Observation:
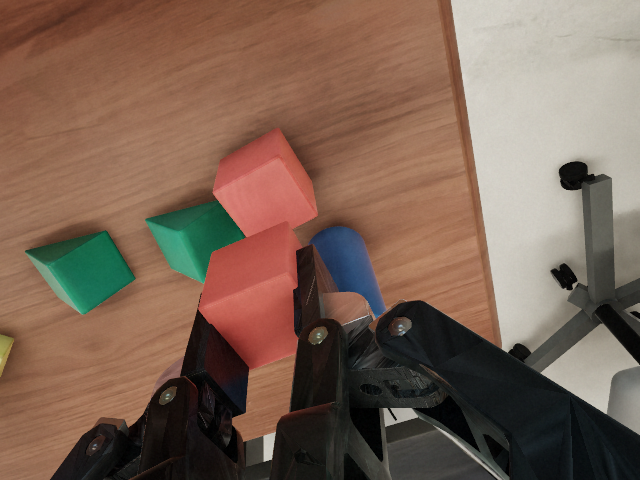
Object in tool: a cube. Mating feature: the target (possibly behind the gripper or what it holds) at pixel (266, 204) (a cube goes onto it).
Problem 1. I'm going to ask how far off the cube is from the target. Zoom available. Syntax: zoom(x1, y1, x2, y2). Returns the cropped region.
zoom(160, 110, 400, 350)
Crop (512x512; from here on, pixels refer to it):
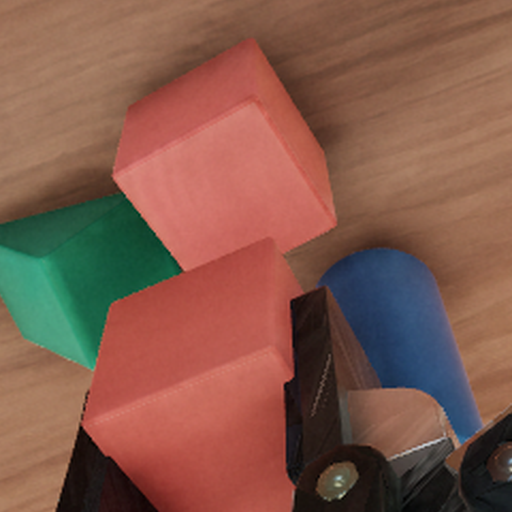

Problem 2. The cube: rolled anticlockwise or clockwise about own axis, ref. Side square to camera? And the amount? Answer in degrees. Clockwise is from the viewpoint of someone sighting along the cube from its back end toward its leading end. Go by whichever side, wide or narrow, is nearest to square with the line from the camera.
Anticlockwise, 27 deg

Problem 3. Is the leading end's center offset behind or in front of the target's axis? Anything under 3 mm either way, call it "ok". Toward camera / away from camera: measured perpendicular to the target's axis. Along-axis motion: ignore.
Behind

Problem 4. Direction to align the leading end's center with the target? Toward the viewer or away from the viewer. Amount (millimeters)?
Toward, 11.9 mm

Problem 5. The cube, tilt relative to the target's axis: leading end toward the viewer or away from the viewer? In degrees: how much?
Away, 1 deg

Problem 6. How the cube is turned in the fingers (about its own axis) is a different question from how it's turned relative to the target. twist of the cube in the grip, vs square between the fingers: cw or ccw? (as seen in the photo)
cw

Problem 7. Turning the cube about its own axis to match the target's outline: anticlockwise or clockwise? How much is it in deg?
Anticlockwise, 5 deg

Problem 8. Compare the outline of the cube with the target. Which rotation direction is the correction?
Counterclockwise

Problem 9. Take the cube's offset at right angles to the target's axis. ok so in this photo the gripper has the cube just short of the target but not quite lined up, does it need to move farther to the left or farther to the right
farther to the left

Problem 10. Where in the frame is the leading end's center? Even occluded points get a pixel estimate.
(232, 336)

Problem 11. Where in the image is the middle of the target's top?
(227, 202)

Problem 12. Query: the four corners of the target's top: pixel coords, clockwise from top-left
(108, 176), (255, 94), (340, 227), (202, 297)

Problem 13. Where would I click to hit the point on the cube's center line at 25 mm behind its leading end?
(230, 441)

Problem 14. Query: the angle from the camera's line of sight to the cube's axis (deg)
36 deg

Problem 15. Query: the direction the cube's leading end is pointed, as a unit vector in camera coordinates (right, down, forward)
[-0.09, -0.54, 0.84]

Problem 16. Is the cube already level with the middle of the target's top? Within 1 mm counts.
No

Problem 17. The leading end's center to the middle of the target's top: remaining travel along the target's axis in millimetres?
23.6 mm

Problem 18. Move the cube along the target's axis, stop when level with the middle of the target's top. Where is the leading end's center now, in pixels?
(231, 259)

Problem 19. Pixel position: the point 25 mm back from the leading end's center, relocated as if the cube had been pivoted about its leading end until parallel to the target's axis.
(232, 443)
